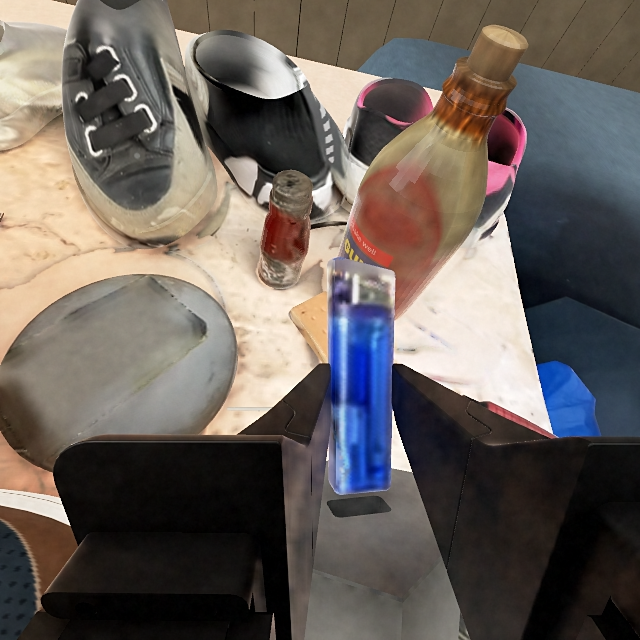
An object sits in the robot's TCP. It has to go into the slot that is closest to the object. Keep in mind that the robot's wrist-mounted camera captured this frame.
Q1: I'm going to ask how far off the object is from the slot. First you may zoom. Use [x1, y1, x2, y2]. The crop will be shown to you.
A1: [180, 270, 500, 590]
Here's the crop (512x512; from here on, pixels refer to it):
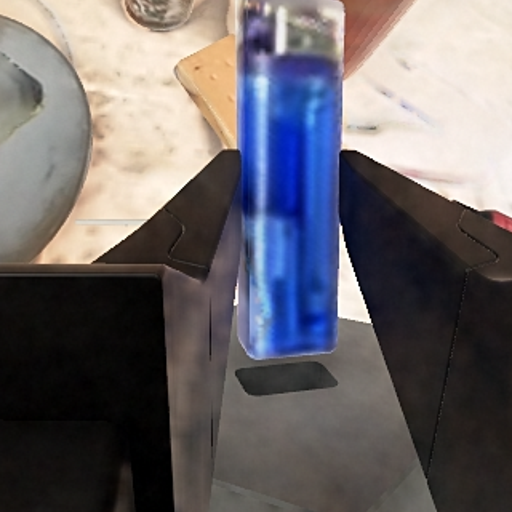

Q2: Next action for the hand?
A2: Twist the object 2° counterclockwise, as seen from its tail end. Then slide it straight in.

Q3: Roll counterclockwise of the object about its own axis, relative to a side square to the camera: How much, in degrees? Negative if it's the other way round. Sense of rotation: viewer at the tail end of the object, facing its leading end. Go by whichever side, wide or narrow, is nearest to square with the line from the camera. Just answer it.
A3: 16

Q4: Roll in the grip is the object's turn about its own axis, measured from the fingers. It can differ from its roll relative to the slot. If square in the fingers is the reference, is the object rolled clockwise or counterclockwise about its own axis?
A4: counterclockwise
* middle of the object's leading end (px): (286, 348)
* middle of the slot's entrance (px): (285, 377)
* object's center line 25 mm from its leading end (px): (287, 241)
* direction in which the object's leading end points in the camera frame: [0.00, 1.00, 0.07]
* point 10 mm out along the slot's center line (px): (287, 335)
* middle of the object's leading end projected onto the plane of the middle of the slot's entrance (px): (285, 379)
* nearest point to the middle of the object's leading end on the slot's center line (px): (286, 347)
